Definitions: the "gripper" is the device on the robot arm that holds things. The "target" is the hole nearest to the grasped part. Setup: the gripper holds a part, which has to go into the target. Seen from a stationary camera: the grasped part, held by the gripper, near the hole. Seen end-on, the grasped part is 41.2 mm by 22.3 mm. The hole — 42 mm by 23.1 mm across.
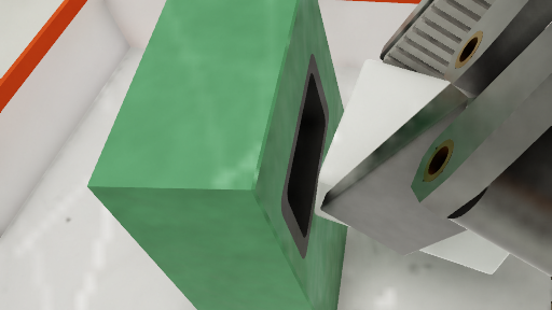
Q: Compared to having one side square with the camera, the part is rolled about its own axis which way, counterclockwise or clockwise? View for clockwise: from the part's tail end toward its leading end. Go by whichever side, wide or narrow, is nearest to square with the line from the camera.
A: Clockwise
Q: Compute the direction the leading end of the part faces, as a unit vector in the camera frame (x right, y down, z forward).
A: [-0.93, -0.30, 0.19]
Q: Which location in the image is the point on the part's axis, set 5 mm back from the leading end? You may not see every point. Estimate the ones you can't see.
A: [357, 140]
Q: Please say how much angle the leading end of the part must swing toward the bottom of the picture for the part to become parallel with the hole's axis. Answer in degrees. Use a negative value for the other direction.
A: 17.5
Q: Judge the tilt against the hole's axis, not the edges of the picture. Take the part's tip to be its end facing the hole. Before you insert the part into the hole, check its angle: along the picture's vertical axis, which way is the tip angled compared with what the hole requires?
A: Up
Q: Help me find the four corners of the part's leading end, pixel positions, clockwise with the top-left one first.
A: [366, 53], [356, 104], [312, 218], [317, 174]
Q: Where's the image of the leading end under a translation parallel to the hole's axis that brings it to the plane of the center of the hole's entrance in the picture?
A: [308, 135]
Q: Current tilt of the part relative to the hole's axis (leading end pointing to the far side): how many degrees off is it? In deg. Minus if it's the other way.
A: -5.6
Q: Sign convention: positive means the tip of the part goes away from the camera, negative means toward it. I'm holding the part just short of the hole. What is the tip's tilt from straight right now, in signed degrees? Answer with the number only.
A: -5.6
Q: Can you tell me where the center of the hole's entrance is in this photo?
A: [308, 153]
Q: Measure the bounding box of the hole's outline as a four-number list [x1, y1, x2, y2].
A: [285, 68, 326, 242]
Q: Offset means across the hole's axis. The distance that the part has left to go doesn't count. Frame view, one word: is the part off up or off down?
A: up
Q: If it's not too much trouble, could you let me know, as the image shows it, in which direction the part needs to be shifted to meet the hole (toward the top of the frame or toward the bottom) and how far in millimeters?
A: Toward the bottom of the frame, 5.0 mm
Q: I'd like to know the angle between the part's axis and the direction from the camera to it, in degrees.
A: 84.2
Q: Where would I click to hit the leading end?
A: [339, 135]
